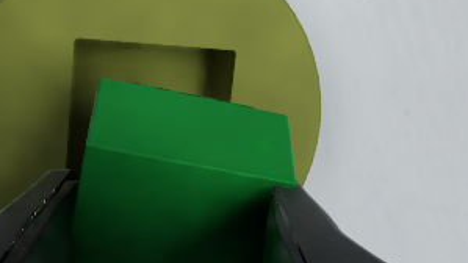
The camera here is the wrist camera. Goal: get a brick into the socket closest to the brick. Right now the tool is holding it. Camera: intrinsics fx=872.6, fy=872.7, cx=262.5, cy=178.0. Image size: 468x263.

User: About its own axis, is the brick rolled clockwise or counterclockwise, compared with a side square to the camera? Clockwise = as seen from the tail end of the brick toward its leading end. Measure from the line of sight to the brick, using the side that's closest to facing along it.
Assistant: clockwise

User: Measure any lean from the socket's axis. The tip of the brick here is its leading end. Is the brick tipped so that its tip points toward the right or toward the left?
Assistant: Its tip points toward the right.

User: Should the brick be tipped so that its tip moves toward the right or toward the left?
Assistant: Its tip should move toward the left.

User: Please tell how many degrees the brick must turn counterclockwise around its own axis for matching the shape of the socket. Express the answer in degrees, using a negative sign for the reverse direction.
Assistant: 4

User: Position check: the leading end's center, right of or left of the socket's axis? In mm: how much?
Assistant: 0 mm

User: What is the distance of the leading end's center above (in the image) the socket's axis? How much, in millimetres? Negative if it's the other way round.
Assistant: 0

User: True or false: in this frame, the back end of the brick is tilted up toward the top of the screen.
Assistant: False

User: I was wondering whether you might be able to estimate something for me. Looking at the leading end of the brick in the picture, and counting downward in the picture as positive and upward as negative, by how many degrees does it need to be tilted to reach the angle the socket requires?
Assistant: +20°

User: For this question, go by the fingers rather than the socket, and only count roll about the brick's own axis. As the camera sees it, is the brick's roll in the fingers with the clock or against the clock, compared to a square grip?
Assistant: with the clock

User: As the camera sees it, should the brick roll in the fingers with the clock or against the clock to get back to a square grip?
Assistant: against the clock
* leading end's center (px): x=177, y=154
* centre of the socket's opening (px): x=150, y=125
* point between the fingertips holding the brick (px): x=169, y=157
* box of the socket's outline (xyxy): [63, 37, 236, 202]
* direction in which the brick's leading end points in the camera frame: [-0.04, -0.61, 0.79]
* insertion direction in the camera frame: [-0.34, -0.29, 0.90]
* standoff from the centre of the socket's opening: 23 mm
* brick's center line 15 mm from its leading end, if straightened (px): x=200, y=178
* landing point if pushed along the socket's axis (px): x=149, y=125
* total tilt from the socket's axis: 26°
